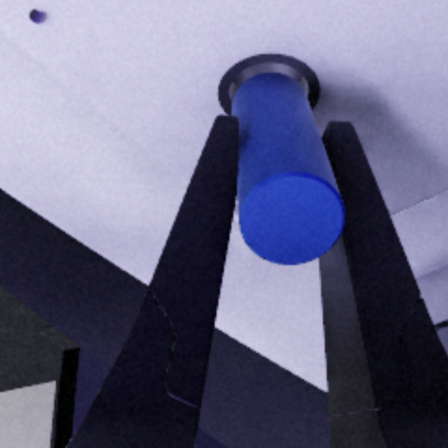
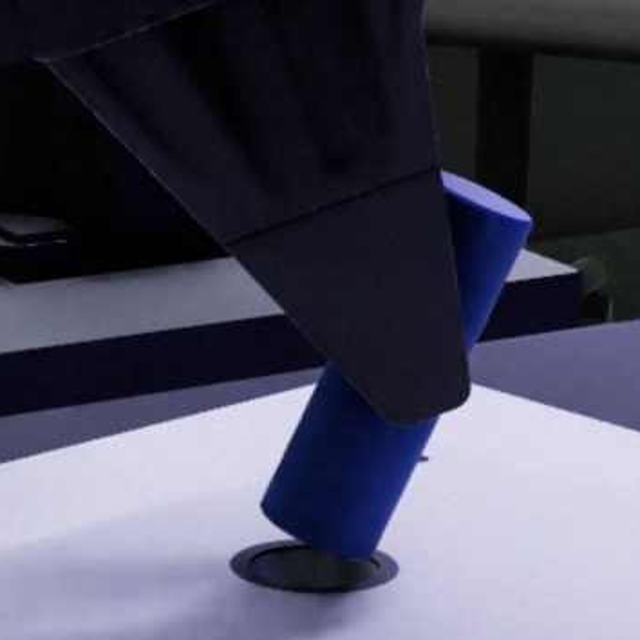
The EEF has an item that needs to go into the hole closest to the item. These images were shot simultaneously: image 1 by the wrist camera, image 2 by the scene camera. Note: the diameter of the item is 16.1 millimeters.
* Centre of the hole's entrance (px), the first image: (269, 93)
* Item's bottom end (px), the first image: (270, 107)
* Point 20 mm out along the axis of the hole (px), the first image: (274, 162)
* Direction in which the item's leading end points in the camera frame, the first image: [-0.09, -0.40, 0.91]
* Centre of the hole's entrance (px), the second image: (314, 565)
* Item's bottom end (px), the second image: (314, 532)
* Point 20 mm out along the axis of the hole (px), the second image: (319, 418)
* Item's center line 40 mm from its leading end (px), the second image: (446, 258)
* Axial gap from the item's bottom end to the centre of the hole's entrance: 0.0045 m
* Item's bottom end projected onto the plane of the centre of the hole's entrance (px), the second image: (313, 565)
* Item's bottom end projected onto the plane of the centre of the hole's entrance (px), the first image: (269, 93)

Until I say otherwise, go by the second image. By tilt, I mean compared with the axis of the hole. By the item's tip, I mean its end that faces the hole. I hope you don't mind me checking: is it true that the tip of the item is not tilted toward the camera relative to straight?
No

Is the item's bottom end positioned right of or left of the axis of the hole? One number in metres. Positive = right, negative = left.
-0.0001
